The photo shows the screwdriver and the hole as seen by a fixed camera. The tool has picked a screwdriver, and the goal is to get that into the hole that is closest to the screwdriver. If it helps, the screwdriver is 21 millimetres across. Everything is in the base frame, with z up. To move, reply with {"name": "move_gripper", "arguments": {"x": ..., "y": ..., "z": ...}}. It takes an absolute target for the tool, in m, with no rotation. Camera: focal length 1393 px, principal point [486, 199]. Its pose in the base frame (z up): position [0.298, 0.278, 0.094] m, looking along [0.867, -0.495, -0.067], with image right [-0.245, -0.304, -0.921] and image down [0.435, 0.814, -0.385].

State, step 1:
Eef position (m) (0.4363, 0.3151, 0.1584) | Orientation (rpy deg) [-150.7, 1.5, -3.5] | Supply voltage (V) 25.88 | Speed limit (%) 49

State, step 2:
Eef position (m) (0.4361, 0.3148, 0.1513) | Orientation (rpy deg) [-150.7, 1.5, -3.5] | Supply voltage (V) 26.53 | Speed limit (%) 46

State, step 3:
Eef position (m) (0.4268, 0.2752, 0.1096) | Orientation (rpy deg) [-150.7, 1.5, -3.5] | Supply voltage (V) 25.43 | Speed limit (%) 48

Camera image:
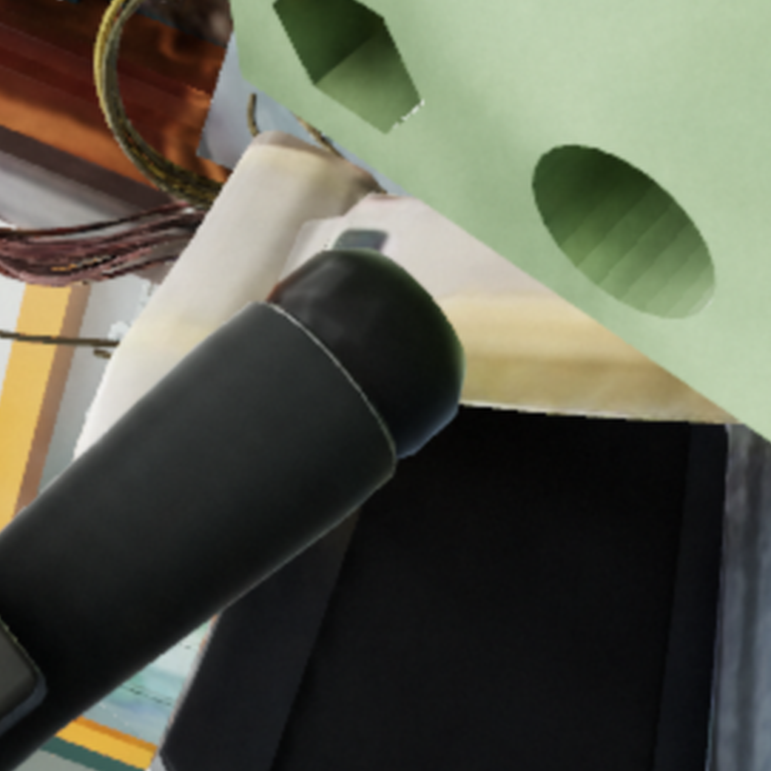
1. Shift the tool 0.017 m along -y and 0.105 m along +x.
{"name": "move_gripper", "arguments": {"x": 0.5318, "y": 0.2582, "z": 0.1096}}
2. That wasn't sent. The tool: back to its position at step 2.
{"name": "move_gripper", "arguments": {"x": 0.4361, "y": 0.3148, "z": 0.1513}}
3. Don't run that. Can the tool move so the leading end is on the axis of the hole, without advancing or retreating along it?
{"name": "move_gripper", "arguments": {"x": 0.4210, "y": 0.2789, "z": 0.1004}}
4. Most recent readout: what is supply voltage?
25.43 V
